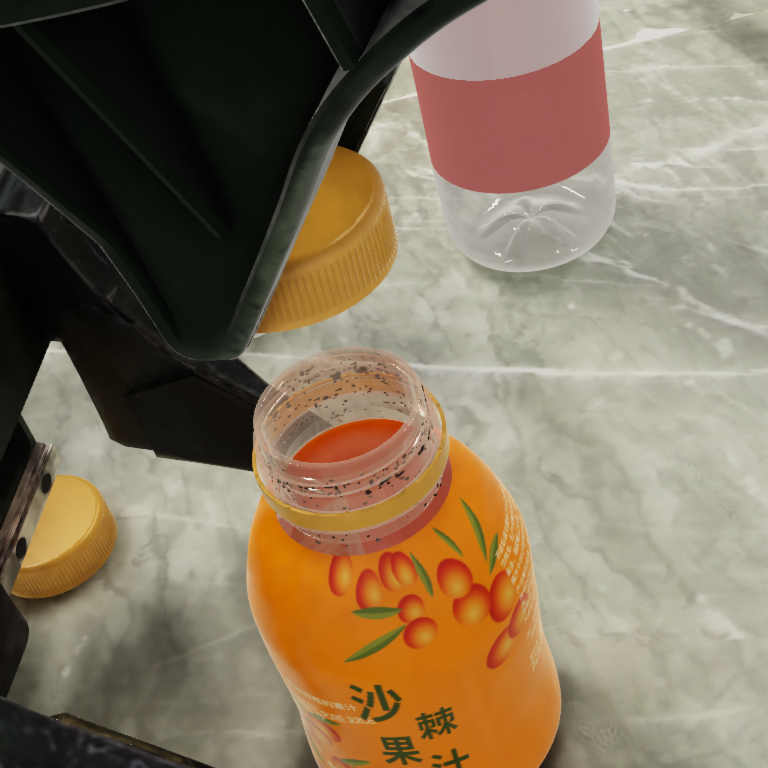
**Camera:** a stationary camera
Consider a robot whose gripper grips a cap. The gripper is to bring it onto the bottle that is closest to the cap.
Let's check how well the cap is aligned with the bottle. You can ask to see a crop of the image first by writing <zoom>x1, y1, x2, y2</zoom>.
<zoom>120, 140, 540, 560</zoom>
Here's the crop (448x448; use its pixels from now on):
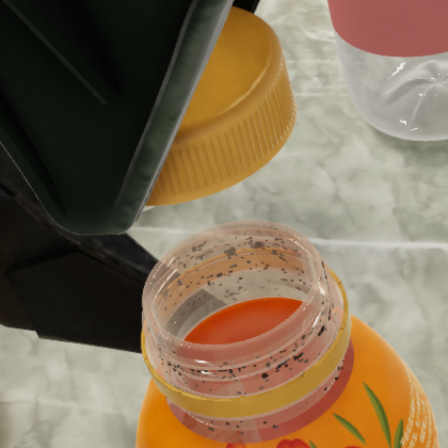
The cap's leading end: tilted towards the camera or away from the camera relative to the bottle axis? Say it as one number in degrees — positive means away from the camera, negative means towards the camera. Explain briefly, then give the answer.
Leading end at (180, 128)
10 mm back along its center line: (166, 80)
If it were straight, that would be at (165, 81)
The difference has a component of 0.2 px away from the camera
At about 3.37 px/mm, that's 0.2 / 3.37 = 0.1 mm
Its top leans asin(0.1 / 10) = 1° that way, so its leading end points towards the camera
Answer: -1
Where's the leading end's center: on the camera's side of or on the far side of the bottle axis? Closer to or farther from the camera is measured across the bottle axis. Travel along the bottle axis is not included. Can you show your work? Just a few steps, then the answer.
Leading end at (180, 128), bottle at (231, 281)
Gap along the axis ≈ 34.5 mm
Pushed straight on, it lands at (226, 272)
Its miss has a component of 10.4 px away from the camera
Scale that way ≈ 3.6 px/mm
Offset = 10.4 / 3.6 = 2.9 mm
Answer: Far side
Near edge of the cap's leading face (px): (202, 198)
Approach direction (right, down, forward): [0.20, 0.72, 0.67]
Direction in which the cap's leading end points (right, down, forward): [0.19, 0.72, 0.66]
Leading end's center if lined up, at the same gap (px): (184, 137)
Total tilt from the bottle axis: 1°
